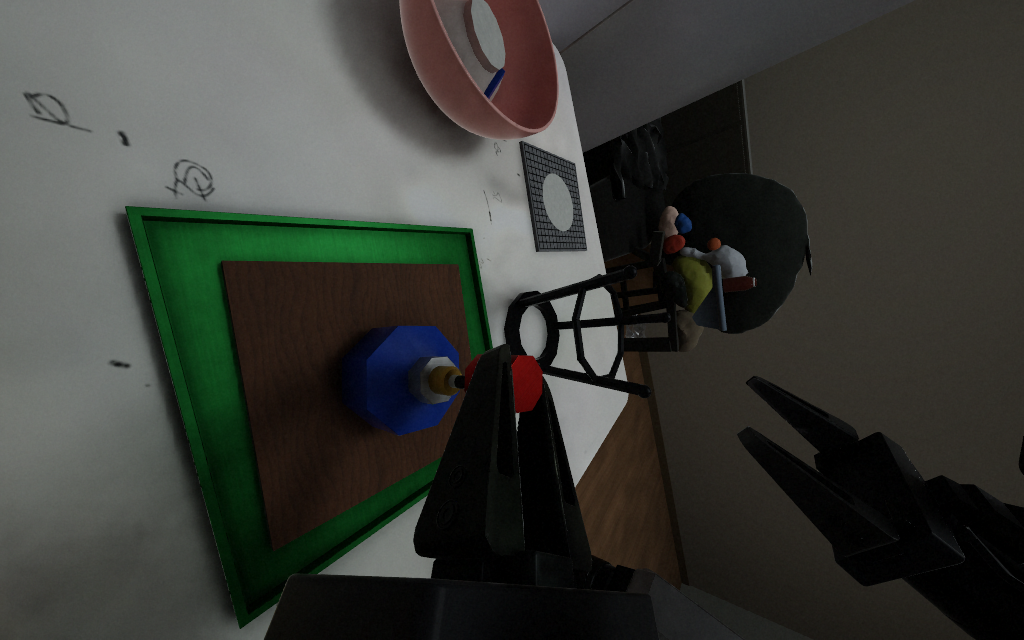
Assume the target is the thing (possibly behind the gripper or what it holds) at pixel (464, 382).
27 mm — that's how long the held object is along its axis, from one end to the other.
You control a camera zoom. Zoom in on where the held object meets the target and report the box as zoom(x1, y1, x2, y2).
zoom(430, 310, 550, 430)
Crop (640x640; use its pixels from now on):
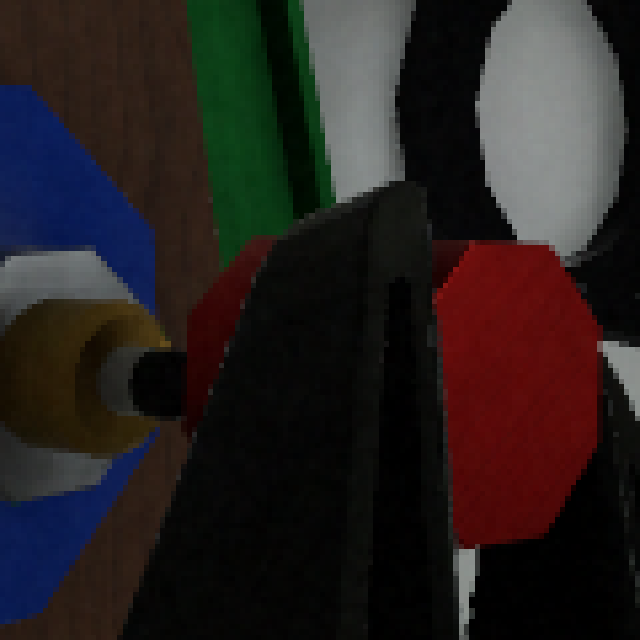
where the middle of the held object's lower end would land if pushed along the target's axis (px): [171, 358]
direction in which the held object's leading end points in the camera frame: [-0.73, 0.06, 0.68]
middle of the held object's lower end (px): [286, 368]

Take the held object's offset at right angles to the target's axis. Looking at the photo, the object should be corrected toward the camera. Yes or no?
No

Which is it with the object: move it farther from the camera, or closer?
Move it farther from the camera, 2.0 mm.

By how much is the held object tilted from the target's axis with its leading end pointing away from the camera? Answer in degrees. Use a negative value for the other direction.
2
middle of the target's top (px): [183, 385]
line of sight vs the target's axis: 41°
